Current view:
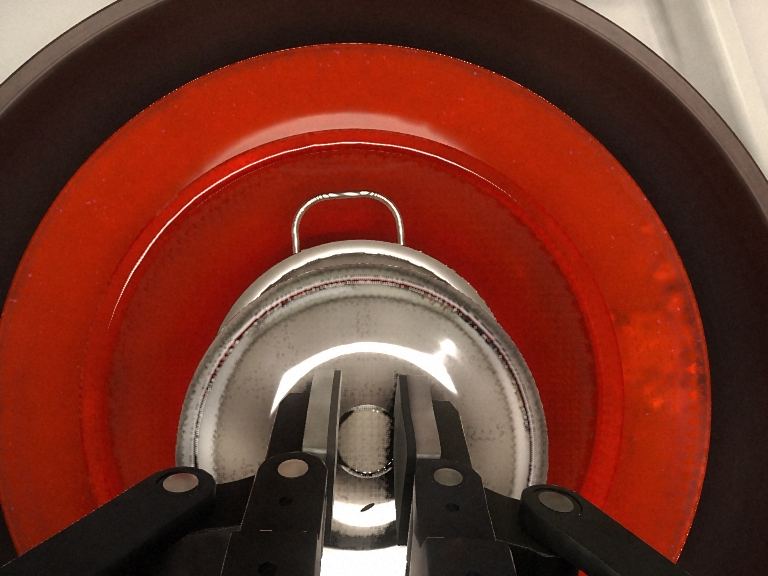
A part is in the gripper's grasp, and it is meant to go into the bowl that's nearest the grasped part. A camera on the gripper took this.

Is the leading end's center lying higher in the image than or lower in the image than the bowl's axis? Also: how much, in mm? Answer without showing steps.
12.4 mm lower
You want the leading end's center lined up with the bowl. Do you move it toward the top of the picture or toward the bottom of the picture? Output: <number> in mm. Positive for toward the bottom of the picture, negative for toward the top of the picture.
-12.4
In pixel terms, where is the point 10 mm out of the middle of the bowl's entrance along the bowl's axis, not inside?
(358, 392)
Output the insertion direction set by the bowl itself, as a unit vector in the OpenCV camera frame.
[-0.05, 0.12, 0.99]
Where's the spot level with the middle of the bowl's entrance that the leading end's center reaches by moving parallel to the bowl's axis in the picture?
(363, 434)
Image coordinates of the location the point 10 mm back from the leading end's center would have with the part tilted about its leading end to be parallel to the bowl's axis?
(366, 446)
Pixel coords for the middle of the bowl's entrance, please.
(358, 391)
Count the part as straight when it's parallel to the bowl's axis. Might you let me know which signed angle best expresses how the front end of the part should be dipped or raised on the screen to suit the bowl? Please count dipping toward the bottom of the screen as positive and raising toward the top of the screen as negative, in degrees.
-7°
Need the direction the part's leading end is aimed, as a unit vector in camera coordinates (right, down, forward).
[-0.06, 0.24, 0.97]
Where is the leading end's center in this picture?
(365, 442)
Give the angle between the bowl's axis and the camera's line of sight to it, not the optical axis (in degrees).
2
